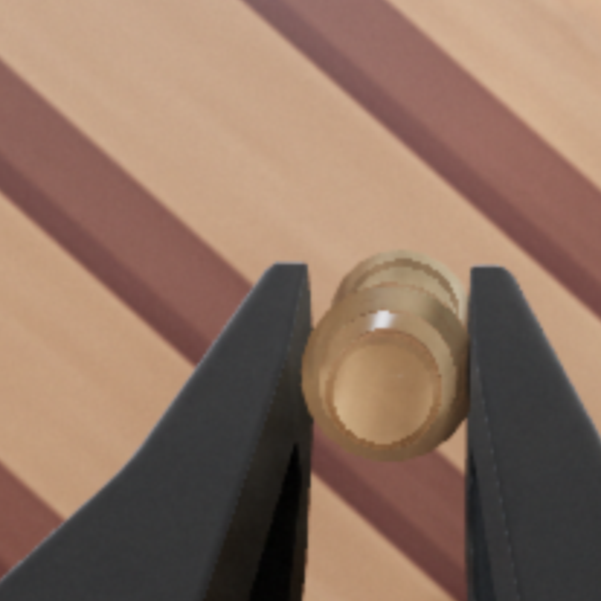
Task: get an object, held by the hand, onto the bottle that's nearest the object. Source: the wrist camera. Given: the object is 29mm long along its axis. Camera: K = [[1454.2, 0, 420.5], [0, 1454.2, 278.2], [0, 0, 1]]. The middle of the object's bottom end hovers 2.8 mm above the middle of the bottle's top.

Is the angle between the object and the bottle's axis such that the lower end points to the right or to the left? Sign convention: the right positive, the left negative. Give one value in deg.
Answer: 1

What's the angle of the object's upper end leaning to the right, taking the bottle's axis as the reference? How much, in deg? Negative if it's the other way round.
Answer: -1

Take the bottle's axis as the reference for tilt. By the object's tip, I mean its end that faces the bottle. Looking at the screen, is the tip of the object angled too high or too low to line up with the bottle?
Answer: Too high

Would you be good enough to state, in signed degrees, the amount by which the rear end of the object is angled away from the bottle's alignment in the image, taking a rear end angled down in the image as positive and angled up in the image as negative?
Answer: +5°

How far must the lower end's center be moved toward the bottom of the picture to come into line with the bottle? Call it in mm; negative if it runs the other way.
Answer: -4

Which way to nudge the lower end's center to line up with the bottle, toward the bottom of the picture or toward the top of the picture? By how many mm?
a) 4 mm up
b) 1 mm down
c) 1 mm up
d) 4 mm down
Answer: a

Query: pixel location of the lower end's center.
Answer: [392, 361]

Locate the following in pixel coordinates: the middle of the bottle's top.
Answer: [402, 317]

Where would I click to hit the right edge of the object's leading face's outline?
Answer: [472, 361]

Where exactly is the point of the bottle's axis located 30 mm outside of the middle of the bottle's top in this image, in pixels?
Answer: [404, 301]

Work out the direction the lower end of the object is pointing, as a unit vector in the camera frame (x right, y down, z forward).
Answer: [0.01, -0.02, 1.00]

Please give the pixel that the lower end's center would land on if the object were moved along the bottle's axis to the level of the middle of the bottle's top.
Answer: [392, 361]
